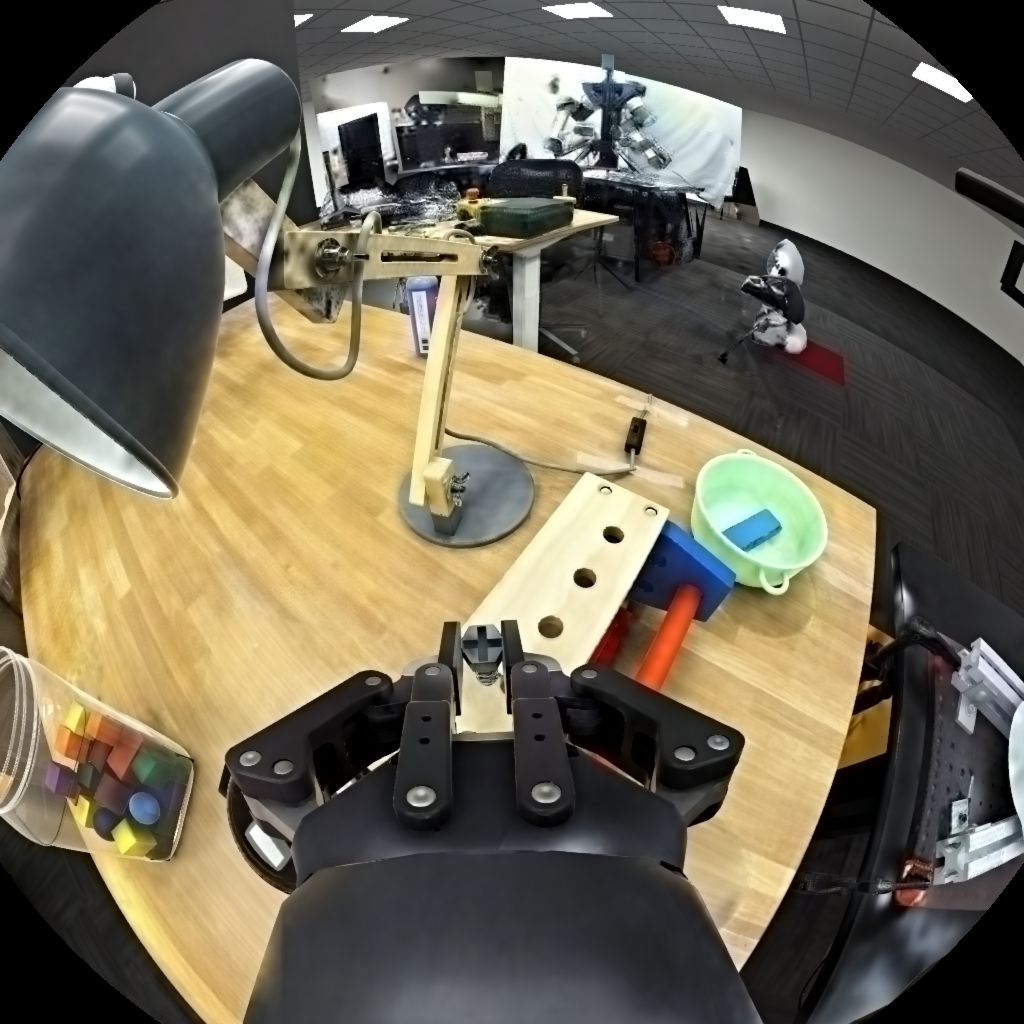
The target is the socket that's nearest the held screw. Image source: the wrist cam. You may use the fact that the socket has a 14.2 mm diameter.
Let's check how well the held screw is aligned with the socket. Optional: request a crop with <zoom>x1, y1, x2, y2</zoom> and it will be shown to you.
<zoom>440, 610, 550, 720</zoom>
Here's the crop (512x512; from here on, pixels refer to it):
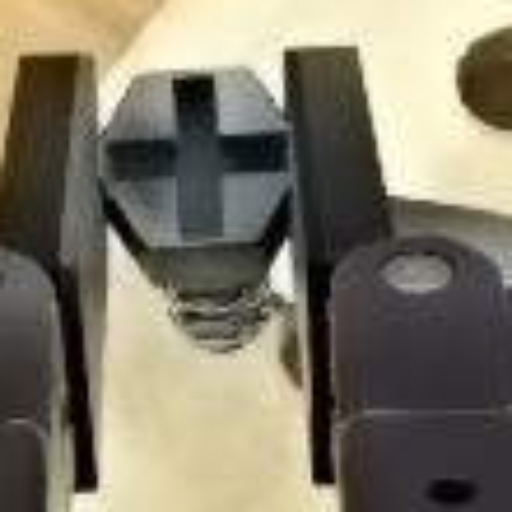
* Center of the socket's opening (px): (340, 343)
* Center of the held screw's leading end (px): (222, 323)
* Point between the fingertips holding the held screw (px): (193, 152)
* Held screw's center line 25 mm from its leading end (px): (211, 252)
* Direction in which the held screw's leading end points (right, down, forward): [-0.01, 0.63, 0.78]
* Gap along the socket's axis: 9.8 mm
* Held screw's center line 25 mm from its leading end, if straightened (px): (208, 246)
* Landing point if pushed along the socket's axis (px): (227, 349)
